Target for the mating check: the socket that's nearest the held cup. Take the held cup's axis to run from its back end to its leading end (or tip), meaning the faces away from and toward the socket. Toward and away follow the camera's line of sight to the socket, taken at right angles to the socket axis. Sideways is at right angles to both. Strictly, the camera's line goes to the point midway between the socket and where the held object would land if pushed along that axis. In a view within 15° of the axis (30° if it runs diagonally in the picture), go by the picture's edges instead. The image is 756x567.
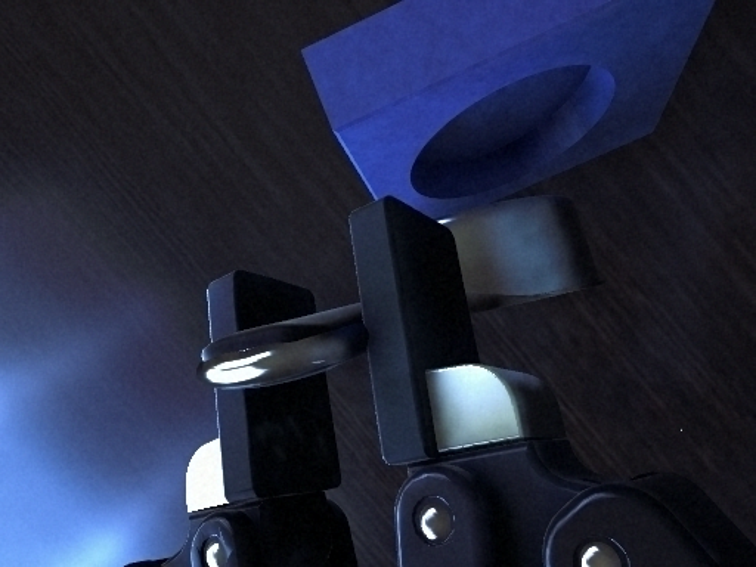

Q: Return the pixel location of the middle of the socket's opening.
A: (510, 140)
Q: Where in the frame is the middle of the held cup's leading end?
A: (474, 220)
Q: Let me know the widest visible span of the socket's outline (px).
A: 227
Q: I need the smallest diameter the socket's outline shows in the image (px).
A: 88
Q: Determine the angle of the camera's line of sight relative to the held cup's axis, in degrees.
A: 82
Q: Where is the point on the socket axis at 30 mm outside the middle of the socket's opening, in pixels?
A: (561, 242)
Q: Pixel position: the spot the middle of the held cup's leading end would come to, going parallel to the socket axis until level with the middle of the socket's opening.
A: (458, 185)
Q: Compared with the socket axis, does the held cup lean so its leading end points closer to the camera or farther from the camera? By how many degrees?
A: 10 degrees closer
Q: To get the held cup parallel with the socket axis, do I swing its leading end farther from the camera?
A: Yes
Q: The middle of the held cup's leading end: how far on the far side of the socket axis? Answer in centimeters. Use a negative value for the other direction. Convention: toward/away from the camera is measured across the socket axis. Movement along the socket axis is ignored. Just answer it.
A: 1.16
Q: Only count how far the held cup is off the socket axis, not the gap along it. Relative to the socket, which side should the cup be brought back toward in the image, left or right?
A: Right
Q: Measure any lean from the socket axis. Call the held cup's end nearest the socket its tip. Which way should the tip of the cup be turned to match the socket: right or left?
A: Left
